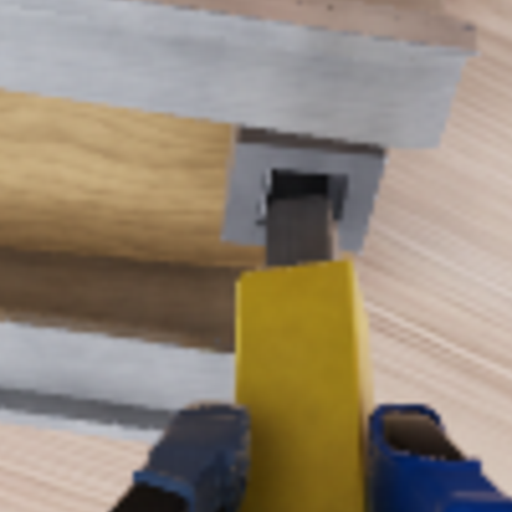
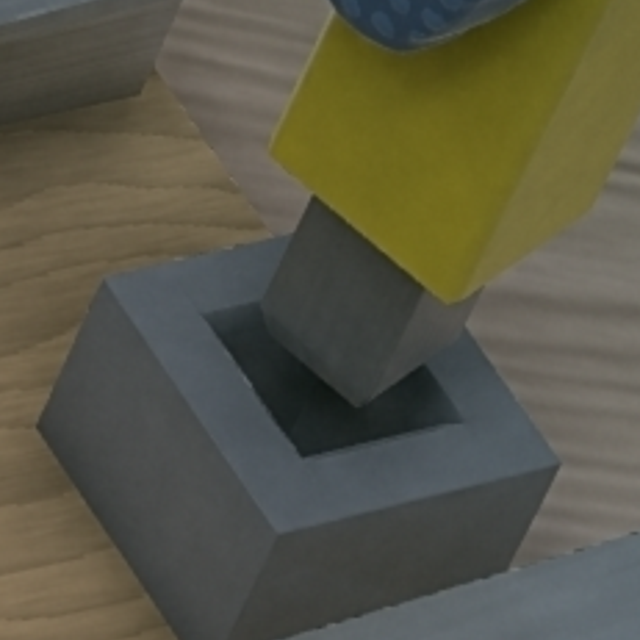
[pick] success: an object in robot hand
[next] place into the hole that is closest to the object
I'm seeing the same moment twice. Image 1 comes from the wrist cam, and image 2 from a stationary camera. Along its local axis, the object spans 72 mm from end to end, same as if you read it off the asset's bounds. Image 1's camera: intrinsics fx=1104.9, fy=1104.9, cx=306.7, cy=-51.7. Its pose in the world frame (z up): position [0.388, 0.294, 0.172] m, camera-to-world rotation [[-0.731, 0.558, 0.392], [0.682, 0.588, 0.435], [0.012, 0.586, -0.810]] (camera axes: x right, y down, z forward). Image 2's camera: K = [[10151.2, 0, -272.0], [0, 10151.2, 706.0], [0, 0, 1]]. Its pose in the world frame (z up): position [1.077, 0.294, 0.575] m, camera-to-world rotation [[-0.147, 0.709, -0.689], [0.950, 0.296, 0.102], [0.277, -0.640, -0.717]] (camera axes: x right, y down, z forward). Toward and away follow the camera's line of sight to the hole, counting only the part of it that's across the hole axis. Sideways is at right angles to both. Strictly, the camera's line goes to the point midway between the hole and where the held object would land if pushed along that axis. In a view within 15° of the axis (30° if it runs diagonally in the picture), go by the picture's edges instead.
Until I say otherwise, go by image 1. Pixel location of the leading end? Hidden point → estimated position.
(302, 213)

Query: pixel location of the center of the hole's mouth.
(301, 201)

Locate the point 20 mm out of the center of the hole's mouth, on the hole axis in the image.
(302, 289)

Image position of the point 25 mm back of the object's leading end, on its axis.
(305, 328)

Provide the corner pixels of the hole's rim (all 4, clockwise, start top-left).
(267, 170), (347, 178), (334, 231), (257, 224)

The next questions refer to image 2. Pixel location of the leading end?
(347, 346)

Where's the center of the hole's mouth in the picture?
(333, 368)

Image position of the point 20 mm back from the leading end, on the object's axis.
(431, 173)

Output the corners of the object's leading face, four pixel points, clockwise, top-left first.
(255, 331), (337, 275), (437, 360), (357, 417)

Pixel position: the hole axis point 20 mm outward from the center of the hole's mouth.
(415, 197)

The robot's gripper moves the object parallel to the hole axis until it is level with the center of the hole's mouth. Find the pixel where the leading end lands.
(335, 369)

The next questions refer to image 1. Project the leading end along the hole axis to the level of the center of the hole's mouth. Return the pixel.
(302, 202)

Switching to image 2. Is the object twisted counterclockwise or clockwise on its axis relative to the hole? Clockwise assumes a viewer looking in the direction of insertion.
counterclockwise

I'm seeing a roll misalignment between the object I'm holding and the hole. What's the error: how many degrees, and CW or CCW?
19° CCW

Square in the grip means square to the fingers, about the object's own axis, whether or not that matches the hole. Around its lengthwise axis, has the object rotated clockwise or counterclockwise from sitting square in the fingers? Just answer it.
counterclockwise

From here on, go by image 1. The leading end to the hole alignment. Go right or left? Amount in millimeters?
0 mm
